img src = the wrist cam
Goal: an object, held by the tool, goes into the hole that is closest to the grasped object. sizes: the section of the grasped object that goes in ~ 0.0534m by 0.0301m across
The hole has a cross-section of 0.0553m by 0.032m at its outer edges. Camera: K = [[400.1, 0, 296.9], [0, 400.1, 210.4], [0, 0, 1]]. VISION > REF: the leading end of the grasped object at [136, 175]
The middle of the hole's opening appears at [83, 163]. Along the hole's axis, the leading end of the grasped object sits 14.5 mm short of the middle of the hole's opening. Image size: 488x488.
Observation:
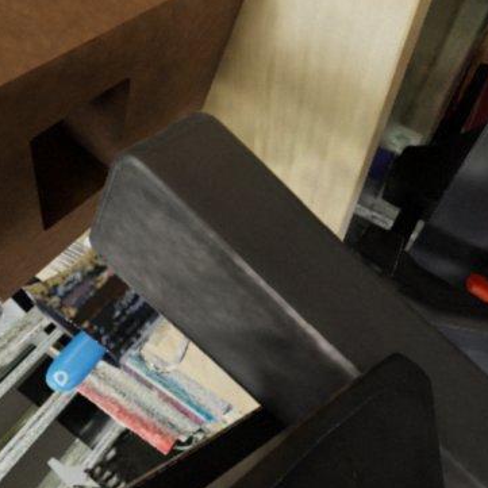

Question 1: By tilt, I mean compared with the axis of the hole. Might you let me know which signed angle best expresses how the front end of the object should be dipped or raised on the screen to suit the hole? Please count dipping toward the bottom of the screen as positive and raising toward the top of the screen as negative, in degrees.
+5°

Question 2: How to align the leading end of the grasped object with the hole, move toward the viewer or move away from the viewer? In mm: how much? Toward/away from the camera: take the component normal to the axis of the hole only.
Away, 4 mm

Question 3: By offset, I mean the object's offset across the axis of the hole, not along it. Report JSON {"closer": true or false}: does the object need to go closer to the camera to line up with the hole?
{"closer": false}

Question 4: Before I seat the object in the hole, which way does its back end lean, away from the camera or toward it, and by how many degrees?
Toward the camera, by 3 degrees.

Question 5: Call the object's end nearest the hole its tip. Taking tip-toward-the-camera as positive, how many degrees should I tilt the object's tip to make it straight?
3 degrees

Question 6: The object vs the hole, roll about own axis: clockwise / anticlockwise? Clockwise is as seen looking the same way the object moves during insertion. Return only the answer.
Clockwise

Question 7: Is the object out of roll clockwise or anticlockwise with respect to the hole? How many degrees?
Clockwise, 10 deg

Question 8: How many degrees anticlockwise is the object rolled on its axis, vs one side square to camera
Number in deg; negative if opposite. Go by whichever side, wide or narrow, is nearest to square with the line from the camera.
-34

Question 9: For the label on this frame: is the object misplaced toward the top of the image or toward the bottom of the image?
Top

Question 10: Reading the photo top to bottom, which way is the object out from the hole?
Toward the top
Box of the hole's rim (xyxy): [31, 77, 129, 227]
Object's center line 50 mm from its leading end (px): [260, 292]
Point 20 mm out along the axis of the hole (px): [137, 206]
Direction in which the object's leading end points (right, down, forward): [-0.72, -0.69, -0.02]
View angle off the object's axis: 72 deg
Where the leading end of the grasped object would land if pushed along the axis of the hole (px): [96, 143]
